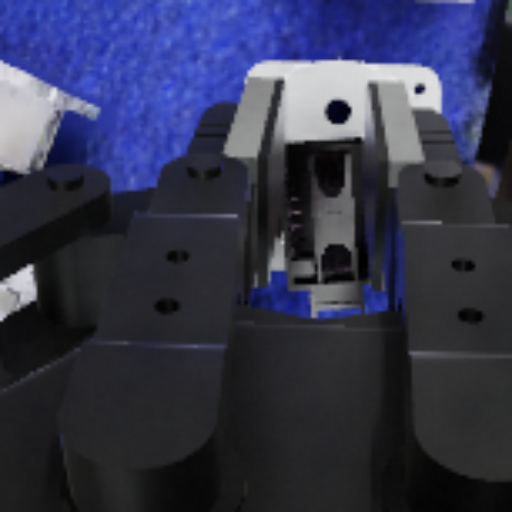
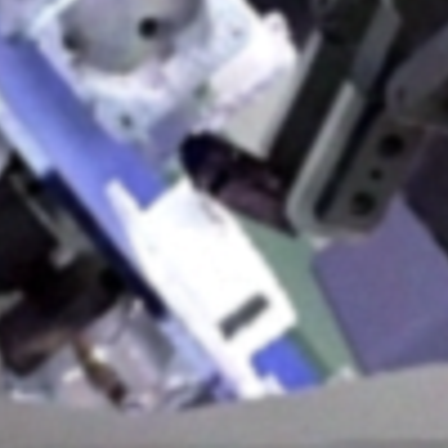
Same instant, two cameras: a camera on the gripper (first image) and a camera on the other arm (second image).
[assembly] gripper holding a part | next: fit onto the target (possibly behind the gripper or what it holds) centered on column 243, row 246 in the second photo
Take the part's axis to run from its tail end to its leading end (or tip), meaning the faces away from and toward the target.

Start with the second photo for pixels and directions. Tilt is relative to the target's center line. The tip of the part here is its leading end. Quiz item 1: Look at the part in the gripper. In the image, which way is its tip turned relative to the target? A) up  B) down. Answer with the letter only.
B
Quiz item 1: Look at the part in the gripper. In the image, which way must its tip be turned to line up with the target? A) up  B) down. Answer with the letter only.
A
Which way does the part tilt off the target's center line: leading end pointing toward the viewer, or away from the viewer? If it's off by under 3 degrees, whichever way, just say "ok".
Away
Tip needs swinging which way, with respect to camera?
Toward the camera.
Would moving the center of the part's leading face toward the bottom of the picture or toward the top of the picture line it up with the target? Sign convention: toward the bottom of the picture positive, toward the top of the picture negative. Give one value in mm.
10
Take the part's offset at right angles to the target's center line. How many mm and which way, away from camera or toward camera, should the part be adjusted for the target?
7 mm away from the camera.
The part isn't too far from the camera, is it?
No, it isn't.
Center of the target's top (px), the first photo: [336, 157]
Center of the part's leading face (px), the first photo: [329, 216]
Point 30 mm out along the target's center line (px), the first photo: [328, 134]
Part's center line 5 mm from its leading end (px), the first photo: [329, 223]
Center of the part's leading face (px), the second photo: [235, 194]
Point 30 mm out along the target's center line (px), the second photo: [343, 166]
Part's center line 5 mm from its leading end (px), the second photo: [248, 178]
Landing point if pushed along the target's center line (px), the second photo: [214, 211]
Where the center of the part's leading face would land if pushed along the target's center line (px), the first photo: [331, 218]
